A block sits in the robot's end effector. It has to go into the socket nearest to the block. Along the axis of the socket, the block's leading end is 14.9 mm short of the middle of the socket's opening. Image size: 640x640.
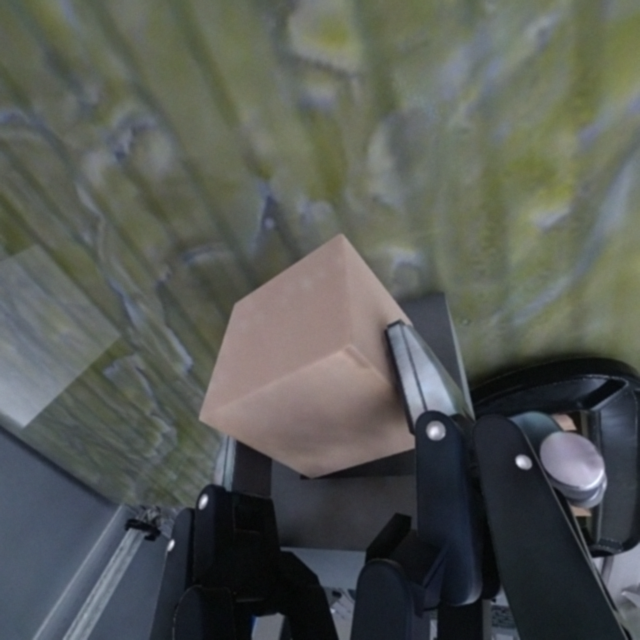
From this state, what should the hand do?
Tilt the block's rear end 14° to the right and 4° away from the viewer, pivoting on its leading end. Turn it 6° clockwise, as seen from its rear end. Move the block 2.3 mm to the left and 2.4 mm away from the viewer. Then guide it straight in.
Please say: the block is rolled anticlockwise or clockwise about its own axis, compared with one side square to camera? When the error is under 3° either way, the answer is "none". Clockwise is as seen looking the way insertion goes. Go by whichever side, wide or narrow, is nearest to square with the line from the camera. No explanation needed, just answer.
Clockwise
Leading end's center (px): [364, 396]
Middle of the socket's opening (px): [369, 415]
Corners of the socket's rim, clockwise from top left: [323, 378], [430, 359], [442, 474], [299, 479]
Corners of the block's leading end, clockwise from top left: [314, 369], [412, 323], [446, 439], [310, 479]
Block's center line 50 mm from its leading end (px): [294, 335]
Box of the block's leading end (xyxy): [310, 323, 446, 479]
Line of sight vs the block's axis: 43°
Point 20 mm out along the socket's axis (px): [354, 388]
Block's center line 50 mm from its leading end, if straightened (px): [318, 312]
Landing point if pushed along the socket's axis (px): [375, 416]
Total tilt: 15°
